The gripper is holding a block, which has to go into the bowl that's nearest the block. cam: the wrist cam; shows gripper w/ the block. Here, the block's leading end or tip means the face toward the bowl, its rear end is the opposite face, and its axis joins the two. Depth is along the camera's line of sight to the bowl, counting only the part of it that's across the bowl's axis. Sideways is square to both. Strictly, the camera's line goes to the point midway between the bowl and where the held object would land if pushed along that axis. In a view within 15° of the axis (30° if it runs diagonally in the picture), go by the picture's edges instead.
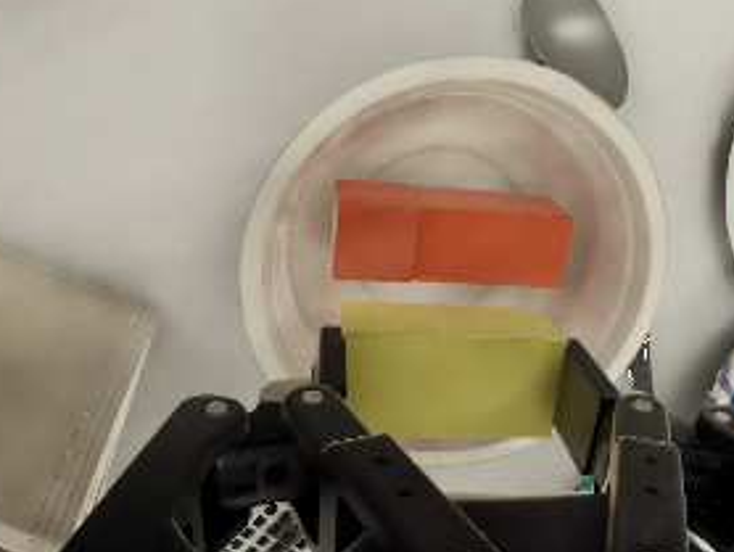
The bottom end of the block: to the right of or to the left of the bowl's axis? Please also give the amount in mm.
left, 18.9 mm
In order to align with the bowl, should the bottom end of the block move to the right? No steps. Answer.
yes
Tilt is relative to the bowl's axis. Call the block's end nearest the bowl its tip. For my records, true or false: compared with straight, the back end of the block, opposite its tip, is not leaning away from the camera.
True
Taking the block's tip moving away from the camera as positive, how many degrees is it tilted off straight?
9°
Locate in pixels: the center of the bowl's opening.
(470, 287)
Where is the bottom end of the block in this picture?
(436, 350)
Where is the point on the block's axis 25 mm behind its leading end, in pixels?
(451, 382)
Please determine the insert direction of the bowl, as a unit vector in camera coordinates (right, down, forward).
[-0.12, -0.41, 0.90]
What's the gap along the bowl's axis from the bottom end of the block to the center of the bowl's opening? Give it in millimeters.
26.9 mm
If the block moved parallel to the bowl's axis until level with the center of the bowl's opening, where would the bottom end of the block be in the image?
(421, 313)
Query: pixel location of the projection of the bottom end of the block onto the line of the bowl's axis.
(492, 321)
